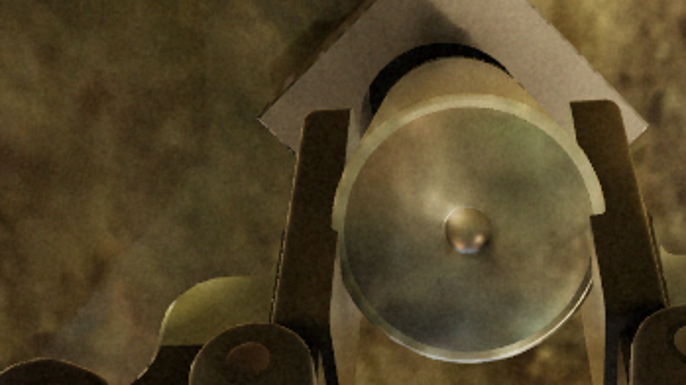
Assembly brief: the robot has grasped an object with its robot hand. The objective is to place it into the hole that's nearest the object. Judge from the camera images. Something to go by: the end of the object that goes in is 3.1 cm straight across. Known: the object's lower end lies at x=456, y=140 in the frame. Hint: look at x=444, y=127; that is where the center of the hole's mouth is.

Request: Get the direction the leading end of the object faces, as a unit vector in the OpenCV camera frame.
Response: [0.02, -0.14, 0.99]
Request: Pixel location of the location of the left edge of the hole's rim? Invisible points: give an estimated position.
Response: x=359, y=127
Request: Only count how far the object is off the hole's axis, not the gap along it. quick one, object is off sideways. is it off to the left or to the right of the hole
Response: to the right
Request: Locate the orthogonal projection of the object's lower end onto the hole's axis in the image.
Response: x=445, y=139
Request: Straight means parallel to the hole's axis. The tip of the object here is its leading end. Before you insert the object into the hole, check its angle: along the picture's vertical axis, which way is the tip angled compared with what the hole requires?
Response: Down
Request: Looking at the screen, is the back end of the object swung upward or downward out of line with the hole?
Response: upward
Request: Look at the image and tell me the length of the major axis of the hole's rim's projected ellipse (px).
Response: 170 px
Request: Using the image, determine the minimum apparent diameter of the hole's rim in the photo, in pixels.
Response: 165 px
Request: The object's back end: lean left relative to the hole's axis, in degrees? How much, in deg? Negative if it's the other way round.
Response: 0.9
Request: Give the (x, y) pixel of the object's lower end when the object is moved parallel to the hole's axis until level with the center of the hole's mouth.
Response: x=454, y=128
